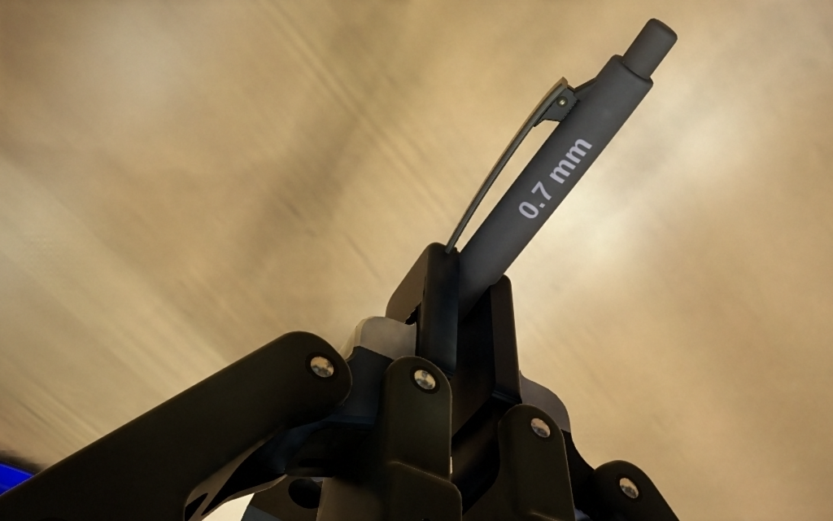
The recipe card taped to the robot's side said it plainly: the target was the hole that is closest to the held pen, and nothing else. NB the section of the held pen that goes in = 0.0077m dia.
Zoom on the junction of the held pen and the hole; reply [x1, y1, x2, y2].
[270, 421, 370, 521]
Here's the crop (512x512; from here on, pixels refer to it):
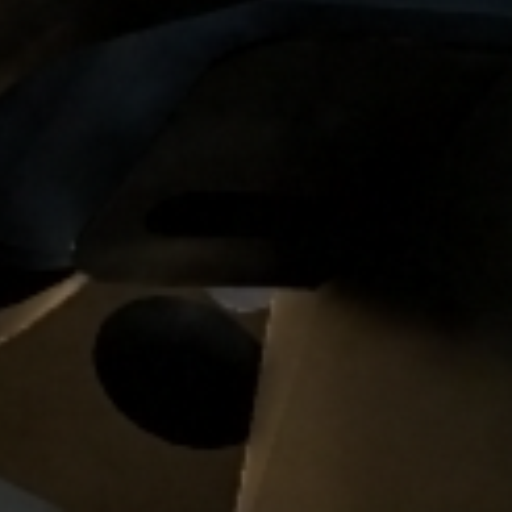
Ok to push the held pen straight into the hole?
Not yet. Tilt the held pen's back end 8° left and 4° to the far side, pivoting on its leading end. Then guide it straight in.
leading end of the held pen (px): (232, 281)
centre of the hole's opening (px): (186, 371)
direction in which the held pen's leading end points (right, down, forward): [-0.50, 0.71, 0.50]
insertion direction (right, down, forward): [-0.39, 0.80, 0.45]
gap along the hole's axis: 6.8 mm
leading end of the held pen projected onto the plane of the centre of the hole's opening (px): (187, 372)
